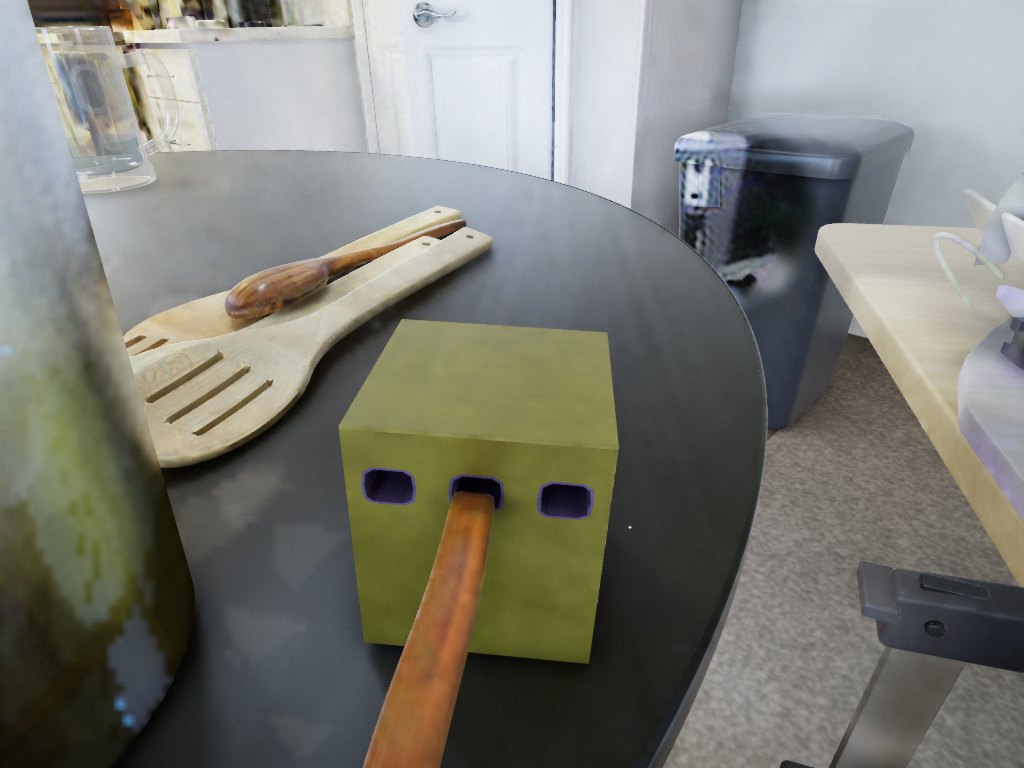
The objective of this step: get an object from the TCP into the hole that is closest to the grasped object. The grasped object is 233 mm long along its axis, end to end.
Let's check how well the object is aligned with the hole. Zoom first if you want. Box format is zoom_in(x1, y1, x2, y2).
zoom_in(380, 400, 600, 620)
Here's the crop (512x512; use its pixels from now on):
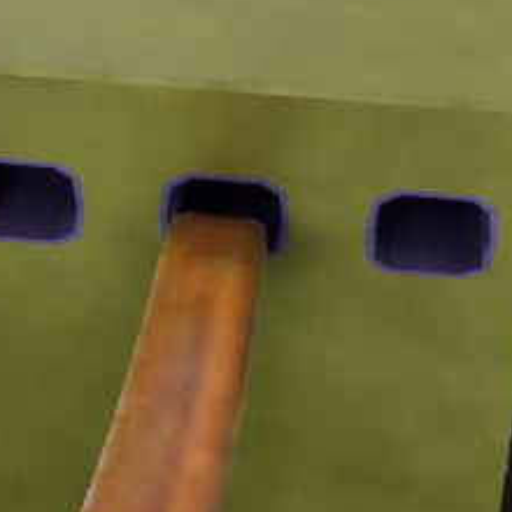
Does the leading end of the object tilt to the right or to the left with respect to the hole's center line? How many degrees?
right, 1°
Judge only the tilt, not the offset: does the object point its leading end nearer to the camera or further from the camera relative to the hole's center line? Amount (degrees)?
further, 7°
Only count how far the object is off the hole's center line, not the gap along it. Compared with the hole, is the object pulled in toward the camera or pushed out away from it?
Pushed out
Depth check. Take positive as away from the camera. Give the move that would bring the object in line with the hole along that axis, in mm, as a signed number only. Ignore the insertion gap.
-2.1
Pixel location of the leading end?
(218, 239)
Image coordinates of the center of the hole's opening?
(224, 218)
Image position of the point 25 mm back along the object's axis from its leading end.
(174, 410)
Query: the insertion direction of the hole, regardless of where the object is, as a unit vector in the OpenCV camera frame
[0.09, -0.49, 0.87]
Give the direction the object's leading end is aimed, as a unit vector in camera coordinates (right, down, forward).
[0.08, -0.37, 0.93]
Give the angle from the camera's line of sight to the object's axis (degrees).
33°
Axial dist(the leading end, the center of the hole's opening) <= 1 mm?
yes
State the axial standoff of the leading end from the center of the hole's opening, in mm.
0.6 mm
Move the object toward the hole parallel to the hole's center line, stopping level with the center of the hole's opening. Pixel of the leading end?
(219, 235)
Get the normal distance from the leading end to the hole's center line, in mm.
2.1 mm
